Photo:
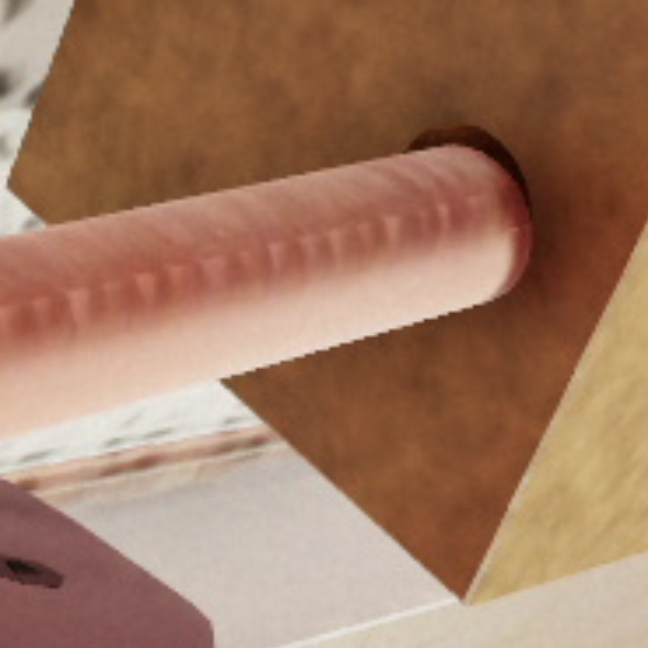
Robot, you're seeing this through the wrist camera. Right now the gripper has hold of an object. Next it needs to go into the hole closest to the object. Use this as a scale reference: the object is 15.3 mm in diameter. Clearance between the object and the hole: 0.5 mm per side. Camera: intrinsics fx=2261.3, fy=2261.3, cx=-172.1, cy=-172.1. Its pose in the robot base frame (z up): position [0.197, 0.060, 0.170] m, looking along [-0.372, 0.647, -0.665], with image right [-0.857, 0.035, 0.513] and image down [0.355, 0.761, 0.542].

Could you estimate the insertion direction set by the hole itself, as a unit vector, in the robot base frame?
[-0.89, 0.45, 0.00]
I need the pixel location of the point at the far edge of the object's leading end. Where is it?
(396, 232)
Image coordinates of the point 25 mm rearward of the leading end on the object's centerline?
(304, 262)
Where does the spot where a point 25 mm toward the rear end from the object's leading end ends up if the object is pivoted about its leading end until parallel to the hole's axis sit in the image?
(294, 247)
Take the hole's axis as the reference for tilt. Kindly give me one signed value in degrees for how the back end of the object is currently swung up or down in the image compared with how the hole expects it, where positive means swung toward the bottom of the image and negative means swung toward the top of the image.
+3°
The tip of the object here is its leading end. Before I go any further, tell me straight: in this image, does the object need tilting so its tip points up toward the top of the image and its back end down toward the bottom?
No
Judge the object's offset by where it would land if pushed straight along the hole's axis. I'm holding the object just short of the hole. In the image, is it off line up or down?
down
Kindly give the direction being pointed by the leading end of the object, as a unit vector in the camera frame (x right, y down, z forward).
[0.75, -0.02, 0.66]
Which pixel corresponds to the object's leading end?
(461, 223)
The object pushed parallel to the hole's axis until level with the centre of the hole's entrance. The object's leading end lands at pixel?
(479, 221)
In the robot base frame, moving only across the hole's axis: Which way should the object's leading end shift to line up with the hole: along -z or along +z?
-z
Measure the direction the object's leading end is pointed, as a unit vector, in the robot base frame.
[-0.90, 0.43, -0.06]
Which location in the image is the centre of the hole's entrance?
(459, 205)
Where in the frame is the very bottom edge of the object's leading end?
(478, 303)
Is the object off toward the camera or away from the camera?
toward the camera
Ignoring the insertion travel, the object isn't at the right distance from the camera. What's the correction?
Move it farther from the camera.
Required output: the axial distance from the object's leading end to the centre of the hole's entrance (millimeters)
2.9 mm
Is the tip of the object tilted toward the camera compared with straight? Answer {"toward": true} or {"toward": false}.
{"toward": false}
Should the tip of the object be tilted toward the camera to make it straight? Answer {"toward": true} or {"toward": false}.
{"toward": true}
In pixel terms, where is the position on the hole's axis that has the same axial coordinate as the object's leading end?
(442, 207)
